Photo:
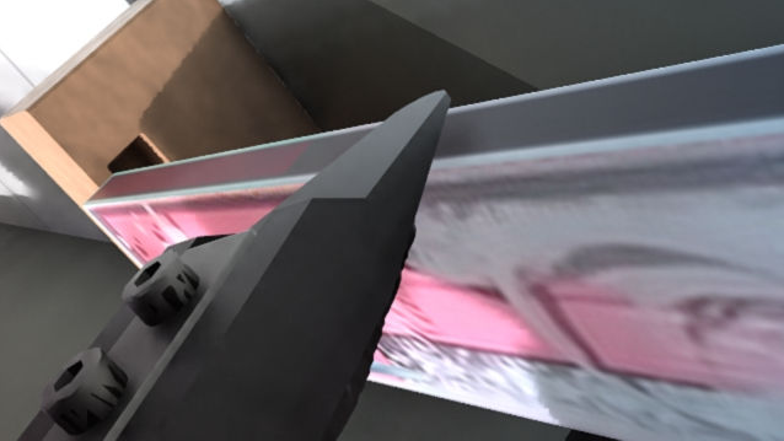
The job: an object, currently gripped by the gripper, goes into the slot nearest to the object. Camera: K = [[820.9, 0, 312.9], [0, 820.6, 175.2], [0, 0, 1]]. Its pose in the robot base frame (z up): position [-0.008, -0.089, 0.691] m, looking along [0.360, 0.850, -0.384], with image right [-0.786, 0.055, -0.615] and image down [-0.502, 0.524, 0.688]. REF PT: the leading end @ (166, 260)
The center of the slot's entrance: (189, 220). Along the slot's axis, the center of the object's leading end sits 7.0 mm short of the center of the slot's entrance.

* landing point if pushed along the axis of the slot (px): (155, 258)
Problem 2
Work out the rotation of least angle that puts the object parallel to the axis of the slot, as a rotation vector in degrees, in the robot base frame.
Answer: [-3, 3, -1]
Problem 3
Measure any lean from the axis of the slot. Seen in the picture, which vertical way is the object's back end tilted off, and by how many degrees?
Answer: Up, 3°
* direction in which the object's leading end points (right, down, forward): [-0.55, 0.06, 0.83]
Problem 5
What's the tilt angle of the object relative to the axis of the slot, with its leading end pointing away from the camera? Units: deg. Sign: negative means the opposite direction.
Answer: -1
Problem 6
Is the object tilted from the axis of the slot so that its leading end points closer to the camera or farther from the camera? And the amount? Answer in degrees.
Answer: 1° closer
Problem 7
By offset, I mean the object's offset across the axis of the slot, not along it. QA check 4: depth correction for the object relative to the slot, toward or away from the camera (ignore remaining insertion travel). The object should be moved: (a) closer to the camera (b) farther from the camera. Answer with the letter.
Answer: b
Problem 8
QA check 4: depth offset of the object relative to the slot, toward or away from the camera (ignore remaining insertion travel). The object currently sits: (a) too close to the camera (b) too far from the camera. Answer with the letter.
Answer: a
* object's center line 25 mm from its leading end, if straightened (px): (208, 269)
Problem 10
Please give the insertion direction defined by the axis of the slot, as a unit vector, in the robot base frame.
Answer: [0.71, 0.70, 0.00]
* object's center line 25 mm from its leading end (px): (211, 263)
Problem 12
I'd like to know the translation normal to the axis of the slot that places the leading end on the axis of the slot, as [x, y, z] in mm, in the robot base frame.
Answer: [0.4, -0.4, -13.0]
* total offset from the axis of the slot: 1.30 cm
